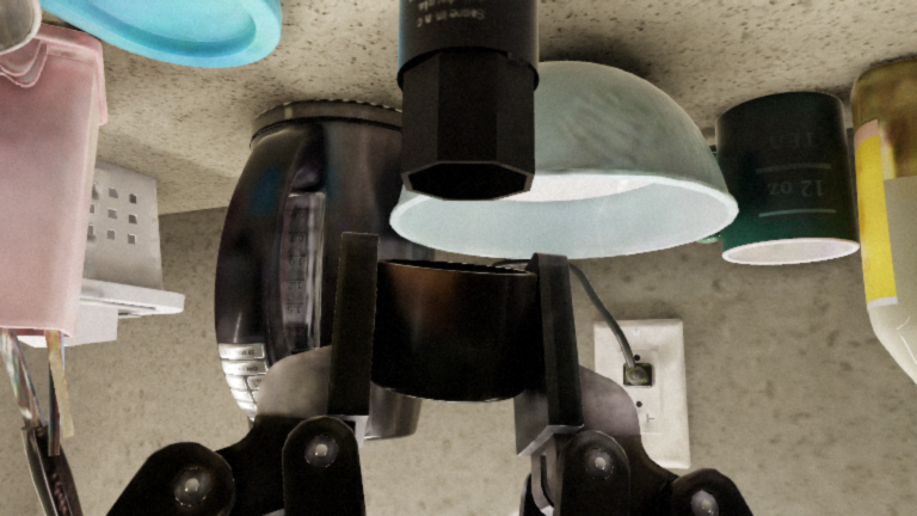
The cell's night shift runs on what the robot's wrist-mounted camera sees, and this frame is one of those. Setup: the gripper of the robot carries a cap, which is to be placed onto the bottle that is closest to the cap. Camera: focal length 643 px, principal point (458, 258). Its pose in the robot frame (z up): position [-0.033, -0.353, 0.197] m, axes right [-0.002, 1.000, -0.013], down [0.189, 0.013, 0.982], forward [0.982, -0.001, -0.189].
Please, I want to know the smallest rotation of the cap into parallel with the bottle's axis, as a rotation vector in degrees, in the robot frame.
[-5, -14, 0]

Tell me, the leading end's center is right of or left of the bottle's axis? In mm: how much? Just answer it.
left, 2 mm

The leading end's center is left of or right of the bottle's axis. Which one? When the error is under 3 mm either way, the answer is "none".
none

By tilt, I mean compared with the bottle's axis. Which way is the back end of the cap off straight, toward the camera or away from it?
Away from the camera, by 13.9°.

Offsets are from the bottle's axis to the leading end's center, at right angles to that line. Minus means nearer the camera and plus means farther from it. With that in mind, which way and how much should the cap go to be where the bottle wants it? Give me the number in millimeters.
-6 mm

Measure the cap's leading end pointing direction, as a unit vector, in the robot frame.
[-0.24, 0.08, -0.97]

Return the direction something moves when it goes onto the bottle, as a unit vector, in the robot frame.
[0.00, 0.00, -1.00]
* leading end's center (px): (456, 265)
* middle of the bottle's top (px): (467, 183)
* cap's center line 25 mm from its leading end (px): (444, 383)
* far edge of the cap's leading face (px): (458, 260)
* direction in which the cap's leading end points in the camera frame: [0.10, -0.99, -0.05]
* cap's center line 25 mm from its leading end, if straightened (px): (454, 387)
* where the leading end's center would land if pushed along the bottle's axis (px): (457, 191)
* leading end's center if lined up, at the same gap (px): (466, 260)
